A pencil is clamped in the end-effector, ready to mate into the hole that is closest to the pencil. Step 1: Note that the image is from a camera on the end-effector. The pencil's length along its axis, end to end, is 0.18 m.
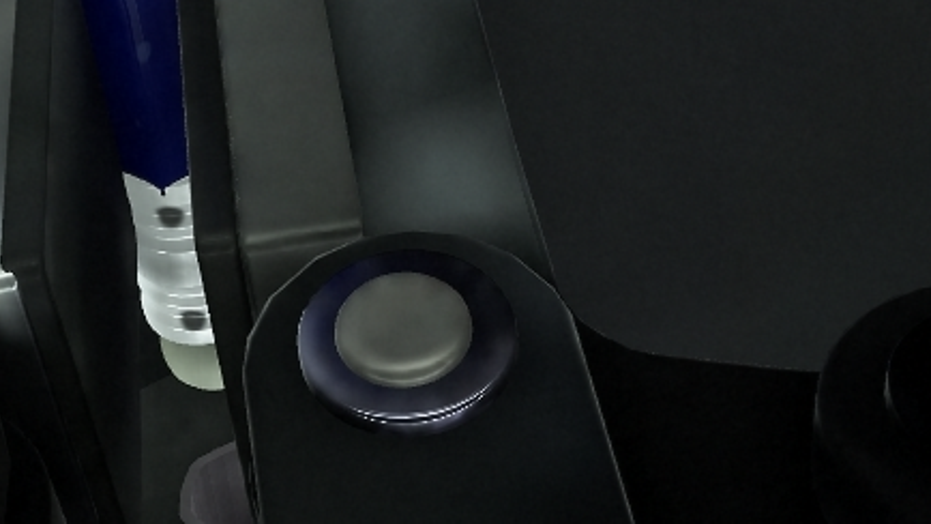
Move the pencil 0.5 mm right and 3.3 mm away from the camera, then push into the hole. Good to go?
No. Swing the pencil's tail end 5 degrees away from the camera, pivoting on its leading end. Then make that move, and slide it straight in.
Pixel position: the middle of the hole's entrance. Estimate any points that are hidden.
(253, 488)
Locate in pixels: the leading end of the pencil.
(220, 370)
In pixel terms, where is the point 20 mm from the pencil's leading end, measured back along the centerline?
(163, 102)
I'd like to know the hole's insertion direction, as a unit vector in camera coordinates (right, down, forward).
[0.13, 0.84, 0.52]
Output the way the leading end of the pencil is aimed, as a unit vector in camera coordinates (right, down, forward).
[0.12, 0.80, 0.59]
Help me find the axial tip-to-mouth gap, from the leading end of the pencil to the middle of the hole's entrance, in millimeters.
12.6 mm
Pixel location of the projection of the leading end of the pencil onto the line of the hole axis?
(222, 334)
